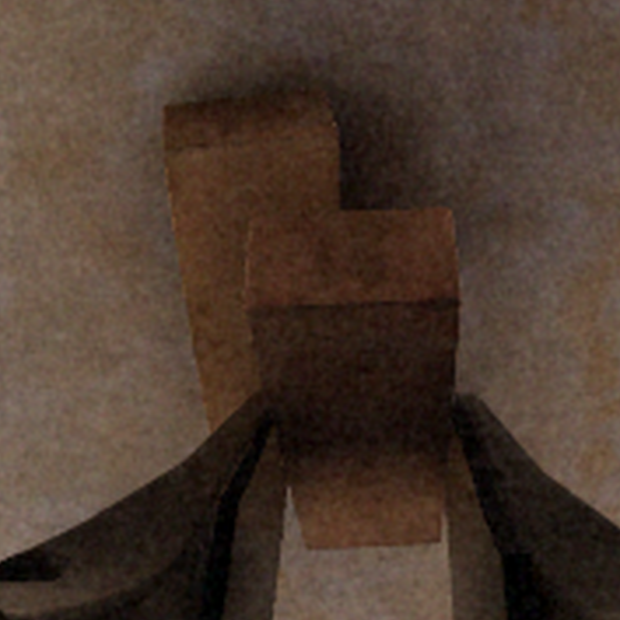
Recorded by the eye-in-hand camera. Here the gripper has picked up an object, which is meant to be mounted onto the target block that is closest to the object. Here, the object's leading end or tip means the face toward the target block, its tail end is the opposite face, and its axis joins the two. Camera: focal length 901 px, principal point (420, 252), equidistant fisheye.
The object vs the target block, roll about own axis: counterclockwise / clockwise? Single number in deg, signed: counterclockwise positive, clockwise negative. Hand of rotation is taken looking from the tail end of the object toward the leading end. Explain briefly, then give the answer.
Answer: Across its leading end, its midline runs from (281, 376) to (442, 369)
Matched to the target block, that would run from (281, 374) to (441, 372)
So it's rolled about 3° counterclockwise
Answer: 3

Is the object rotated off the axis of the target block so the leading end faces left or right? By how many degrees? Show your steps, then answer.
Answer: Leading end at (361, 373)
10 mm back along its center line: (363, 428)
If it were straight, that would be at (375, 418)
The difference has a component of 13.0 px left
At about 6.61 px/mm, that's 13.0 / 6.61 = 2.0 mm
Its tail end leans asin(2.0 / 10) = 12° that way, so its leading end points right
Answer: 12° right

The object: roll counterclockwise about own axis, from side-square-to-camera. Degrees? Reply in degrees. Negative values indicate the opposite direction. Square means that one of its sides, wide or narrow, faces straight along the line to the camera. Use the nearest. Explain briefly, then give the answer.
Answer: Across its leading end, its midline runs from (281, 376) to (442, 369)
Square to the camera, that would run from (281, 375) to (442, 370)
So it's rolled about 1° counterclockwise
Answer: 1

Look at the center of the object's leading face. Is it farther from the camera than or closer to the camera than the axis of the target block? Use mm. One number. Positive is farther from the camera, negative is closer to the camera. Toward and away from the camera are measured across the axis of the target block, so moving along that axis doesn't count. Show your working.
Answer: Leading end at (361, 373), target block at (269, 343)
Gap along the axis ≈ 10.4 mm
Pushed straight on, it lands at (349, 331)
Its miss has a component of 6.1 px farther from the camera
Scale that way ≈ 4.48 px/mm
Offset = 6.1 / 4.48 = 1.4 mm
Answer: 1.4

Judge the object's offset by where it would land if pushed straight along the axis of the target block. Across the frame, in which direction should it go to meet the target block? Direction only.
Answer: left

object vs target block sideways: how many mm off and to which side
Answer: 13.4 mm, right

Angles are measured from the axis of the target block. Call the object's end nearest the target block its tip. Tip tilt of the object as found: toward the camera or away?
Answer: As found, the tip is tilted 12° toward the camera.

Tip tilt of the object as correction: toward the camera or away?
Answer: As correction, the tip should be tilted 12° away from the camera.
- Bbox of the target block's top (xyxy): [158, 129, 351, 498]
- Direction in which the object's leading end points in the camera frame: [-0.07, -0.76, 0.64]
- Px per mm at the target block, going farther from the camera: 4.5
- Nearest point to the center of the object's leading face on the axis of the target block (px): (277, 387)
